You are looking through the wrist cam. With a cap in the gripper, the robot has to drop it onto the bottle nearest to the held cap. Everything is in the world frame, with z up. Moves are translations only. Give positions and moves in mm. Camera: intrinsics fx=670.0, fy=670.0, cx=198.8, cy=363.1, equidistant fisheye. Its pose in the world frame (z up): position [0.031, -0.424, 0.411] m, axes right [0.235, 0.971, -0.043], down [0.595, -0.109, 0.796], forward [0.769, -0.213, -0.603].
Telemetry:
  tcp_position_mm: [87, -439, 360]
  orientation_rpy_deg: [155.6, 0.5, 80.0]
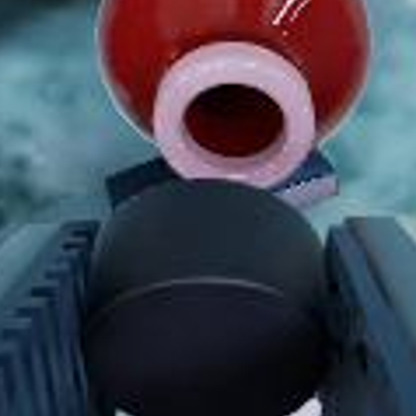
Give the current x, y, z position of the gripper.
[87, -439, 360]
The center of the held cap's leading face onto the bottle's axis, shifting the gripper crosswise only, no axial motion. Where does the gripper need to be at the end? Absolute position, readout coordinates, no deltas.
[85, -436, 360]
